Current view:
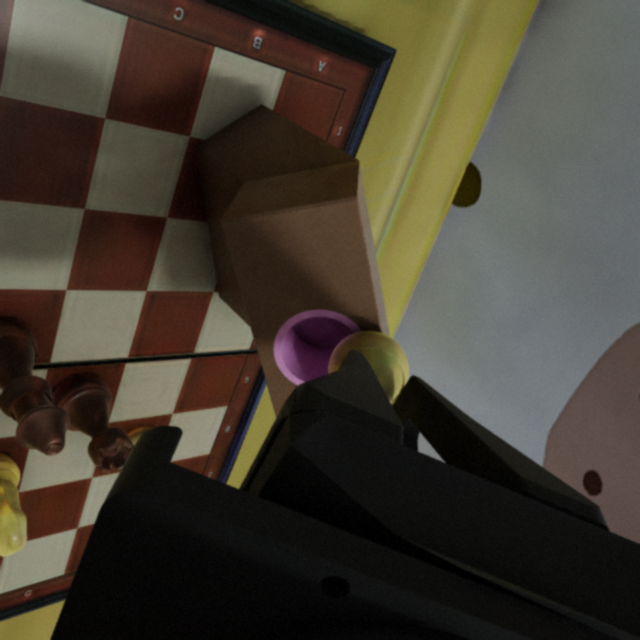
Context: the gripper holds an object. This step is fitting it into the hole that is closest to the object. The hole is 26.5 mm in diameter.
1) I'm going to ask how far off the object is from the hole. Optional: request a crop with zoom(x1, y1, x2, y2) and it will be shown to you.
zoom(160, 200, 480, 520)
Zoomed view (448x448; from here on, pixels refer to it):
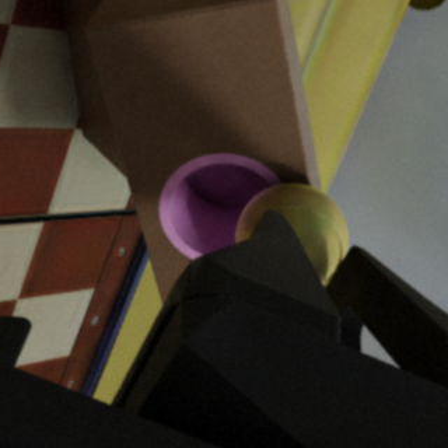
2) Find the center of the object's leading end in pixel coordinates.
(292, 228)
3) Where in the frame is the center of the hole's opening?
(225, 212)
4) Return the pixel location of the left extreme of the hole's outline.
(169, 208)
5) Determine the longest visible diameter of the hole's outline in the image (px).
112 px
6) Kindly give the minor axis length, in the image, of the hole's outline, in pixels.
96 px
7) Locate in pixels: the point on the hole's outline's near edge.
(227, 163)
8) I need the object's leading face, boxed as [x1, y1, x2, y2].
[238, 180, 346, 274]
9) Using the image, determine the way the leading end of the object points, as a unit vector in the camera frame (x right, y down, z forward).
[0.09, -0.44, 0.89]
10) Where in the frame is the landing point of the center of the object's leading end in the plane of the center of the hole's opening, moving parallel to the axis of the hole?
(292, 221)
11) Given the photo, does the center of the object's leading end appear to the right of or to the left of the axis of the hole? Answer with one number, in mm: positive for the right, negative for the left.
+16.0
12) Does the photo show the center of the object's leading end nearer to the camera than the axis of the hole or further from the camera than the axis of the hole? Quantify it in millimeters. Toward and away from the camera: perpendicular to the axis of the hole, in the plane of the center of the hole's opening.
Further, 1.0 mm
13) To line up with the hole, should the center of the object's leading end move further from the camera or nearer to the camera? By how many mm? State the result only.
Nearer, 1.0 mm
